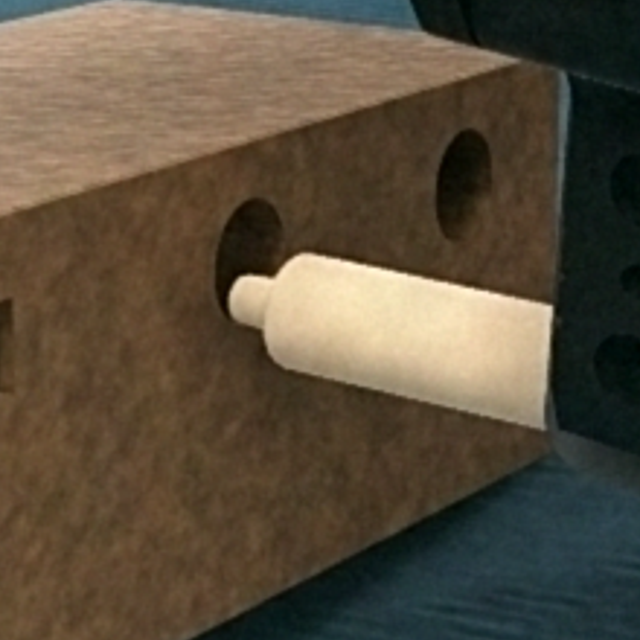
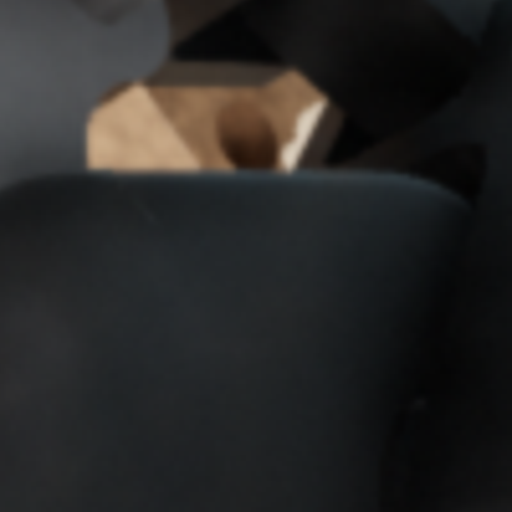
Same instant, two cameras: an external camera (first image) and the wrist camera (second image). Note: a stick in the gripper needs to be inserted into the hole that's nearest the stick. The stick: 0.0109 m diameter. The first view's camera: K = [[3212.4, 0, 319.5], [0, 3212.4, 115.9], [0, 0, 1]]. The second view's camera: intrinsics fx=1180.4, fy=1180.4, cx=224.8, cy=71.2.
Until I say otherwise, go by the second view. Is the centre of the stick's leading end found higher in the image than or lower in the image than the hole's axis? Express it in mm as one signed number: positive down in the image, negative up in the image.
6
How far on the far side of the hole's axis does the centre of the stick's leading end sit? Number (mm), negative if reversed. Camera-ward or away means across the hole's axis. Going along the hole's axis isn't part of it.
3
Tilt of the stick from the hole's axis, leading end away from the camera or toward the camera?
Toward
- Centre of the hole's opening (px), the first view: (250, 261)
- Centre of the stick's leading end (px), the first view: (238, 297)
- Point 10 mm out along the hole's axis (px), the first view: (337, 275)
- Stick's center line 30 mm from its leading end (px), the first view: (511, 359)
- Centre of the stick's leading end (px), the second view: (289, 160)
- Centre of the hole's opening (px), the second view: (247, 139)
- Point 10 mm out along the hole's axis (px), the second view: (293, 114)
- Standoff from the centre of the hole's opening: 3 mm
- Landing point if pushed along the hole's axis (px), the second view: (277, 166)
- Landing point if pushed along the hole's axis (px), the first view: (214, 293)
